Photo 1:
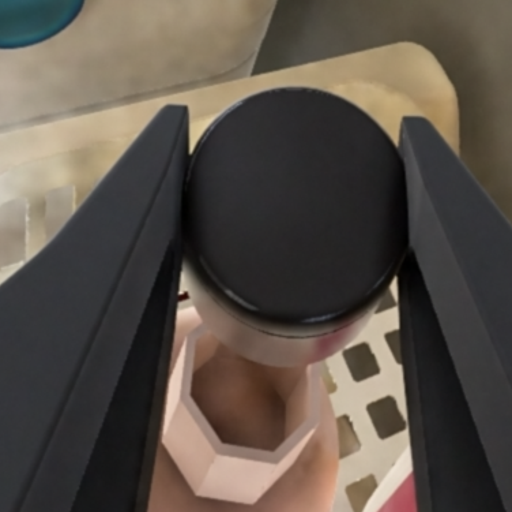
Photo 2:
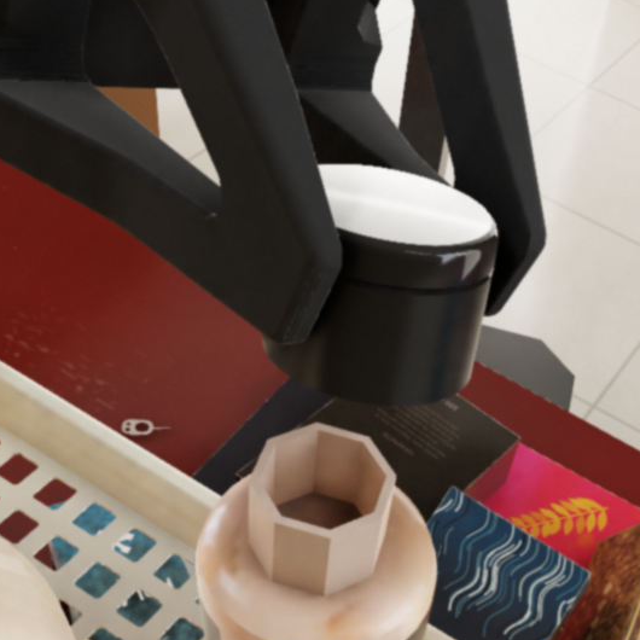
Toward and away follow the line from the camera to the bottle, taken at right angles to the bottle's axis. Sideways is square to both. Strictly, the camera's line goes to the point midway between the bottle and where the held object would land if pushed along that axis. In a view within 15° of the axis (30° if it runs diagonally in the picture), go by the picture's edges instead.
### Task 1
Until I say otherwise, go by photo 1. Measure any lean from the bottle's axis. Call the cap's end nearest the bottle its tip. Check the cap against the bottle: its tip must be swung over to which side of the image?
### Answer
Left
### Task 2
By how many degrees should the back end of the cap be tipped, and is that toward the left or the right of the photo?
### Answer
5.3°, toward the right.
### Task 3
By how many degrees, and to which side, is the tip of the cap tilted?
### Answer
5.3° to the right
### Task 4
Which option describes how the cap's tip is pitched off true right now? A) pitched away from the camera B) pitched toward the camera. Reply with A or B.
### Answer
A
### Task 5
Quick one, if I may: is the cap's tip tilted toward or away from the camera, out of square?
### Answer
Away
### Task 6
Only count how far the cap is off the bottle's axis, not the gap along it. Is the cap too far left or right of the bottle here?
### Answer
left
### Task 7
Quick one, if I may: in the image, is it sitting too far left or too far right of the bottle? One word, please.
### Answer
left
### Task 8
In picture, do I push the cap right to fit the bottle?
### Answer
Yes
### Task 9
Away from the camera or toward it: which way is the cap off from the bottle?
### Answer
away
